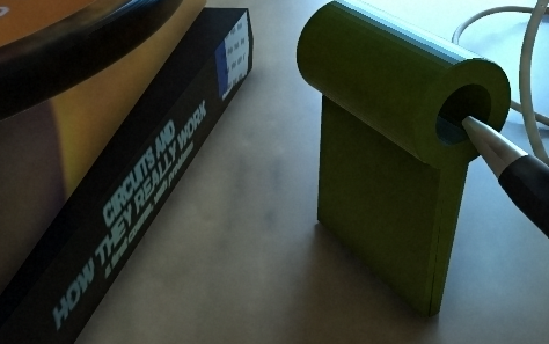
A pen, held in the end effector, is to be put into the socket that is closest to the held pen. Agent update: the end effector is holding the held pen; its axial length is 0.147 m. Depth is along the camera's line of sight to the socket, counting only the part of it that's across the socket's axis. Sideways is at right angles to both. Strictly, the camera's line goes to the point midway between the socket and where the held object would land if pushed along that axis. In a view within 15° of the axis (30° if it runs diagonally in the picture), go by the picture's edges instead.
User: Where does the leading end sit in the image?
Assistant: [466, 120]
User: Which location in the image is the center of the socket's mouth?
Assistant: [463, 116]
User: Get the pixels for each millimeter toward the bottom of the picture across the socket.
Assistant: 4.5
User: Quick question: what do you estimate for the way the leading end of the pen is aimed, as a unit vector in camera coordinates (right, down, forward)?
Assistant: [-0.42, -0.66, 0.62]
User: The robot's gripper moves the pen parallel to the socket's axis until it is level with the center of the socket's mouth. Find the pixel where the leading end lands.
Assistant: [461, 117]
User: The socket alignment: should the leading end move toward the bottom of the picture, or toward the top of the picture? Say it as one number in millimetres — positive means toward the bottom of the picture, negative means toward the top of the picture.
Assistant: -0.5
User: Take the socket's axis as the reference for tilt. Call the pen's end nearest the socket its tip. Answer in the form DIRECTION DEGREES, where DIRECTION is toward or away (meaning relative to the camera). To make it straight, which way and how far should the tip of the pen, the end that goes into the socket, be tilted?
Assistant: away 14
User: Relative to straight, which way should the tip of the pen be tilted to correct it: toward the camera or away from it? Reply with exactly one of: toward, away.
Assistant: away
